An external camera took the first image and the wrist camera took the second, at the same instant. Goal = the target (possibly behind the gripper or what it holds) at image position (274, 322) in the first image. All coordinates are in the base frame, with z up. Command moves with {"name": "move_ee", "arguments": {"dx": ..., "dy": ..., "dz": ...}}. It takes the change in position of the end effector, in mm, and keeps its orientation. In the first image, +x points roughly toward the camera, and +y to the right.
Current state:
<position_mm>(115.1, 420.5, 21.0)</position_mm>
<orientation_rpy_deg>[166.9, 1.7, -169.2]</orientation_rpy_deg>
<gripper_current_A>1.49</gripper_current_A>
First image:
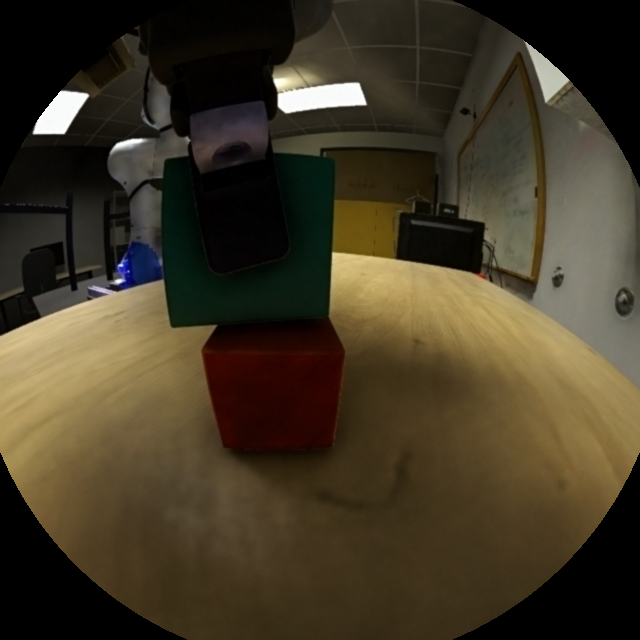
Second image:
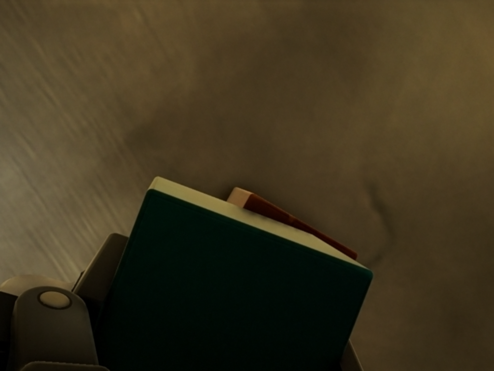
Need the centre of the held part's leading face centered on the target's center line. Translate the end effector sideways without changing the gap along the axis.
{"name": "move_ee", "arguments": {"dx": 18.0, "dy": 11.0, "dz": 0.0}}
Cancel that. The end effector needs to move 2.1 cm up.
{"name": "move_ee", "arguments": {"dx": 0.0, "dy": 0.0, "dz": 21.0}}
